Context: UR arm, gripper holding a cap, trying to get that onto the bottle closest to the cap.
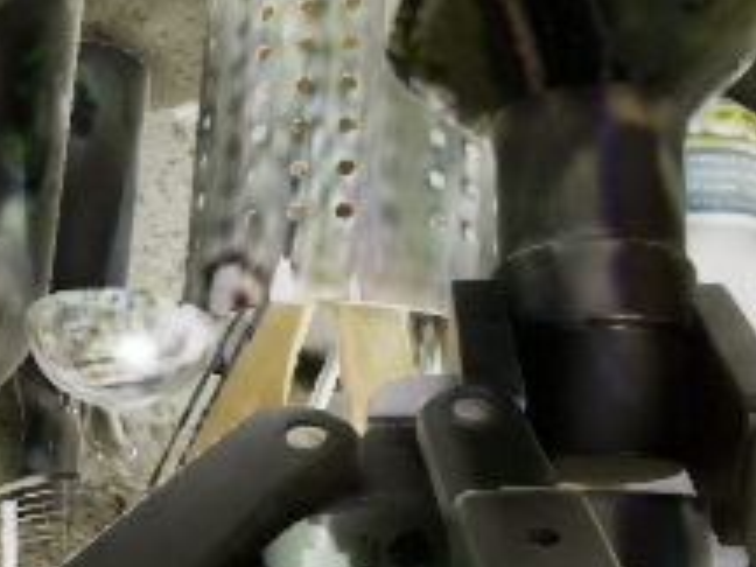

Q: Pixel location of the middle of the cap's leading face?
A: [597, 499]
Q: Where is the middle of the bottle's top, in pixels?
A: [597, 471]
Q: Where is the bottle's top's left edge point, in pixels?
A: [509, 471]
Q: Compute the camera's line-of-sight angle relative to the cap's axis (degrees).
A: 85
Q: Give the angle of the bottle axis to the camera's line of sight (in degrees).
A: 79
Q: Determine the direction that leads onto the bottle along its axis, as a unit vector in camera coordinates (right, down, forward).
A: [0.03, -0.95, 0.30]
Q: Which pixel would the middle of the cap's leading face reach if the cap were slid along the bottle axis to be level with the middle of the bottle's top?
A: [596, 465]
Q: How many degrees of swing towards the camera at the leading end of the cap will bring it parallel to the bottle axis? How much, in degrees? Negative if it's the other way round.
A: -4
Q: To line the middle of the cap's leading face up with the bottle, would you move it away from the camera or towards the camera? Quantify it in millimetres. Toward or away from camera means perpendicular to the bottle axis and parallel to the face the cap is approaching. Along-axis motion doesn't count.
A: Can't tell exactly from this view: somewhere between 4.0 mm towards and 8.0 mm away. A closer look or another angle would help.
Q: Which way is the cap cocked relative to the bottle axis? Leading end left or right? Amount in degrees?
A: 1° right
